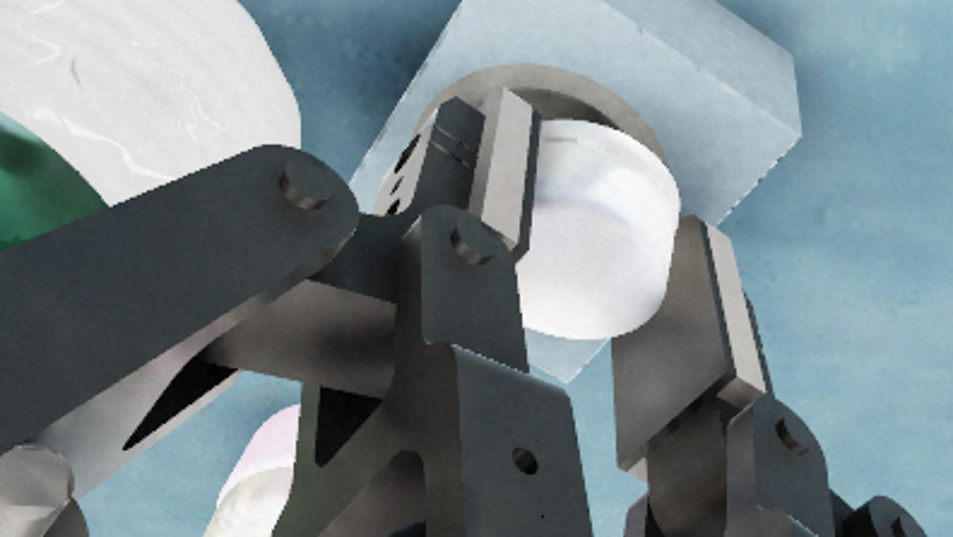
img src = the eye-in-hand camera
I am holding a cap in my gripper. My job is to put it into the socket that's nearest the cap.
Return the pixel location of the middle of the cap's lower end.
(584, 188)

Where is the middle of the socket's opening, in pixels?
(538, 184)

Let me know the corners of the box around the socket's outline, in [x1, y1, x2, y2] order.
[433, 88, 646, 270]

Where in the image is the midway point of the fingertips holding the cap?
(577, 227)

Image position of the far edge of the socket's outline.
(518, 267)

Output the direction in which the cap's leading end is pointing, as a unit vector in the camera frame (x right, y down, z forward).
[0.18, -0.71, 0.69]

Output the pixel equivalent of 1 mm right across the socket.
6.1

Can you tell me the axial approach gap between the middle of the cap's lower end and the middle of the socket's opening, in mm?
4.7

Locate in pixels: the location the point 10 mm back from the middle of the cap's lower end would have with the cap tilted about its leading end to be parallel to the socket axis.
(576, 224)

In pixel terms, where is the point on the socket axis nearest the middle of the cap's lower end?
(534, 200)

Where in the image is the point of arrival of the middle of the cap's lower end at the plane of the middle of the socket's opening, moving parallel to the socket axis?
(588, 172)

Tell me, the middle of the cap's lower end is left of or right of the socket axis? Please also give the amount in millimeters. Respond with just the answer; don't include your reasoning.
7.3 mm right

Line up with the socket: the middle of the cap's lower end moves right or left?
Left

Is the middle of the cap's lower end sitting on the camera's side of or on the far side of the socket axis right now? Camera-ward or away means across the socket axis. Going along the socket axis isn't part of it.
Camera's side

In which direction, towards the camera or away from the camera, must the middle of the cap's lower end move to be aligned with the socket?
Away

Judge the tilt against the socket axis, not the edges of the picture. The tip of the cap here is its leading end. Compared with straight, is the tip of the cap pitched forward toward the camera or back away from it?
The tip is pitched forward toward the camera.

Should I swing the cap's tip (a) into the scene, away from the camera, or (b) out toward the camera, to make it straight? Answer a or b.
a
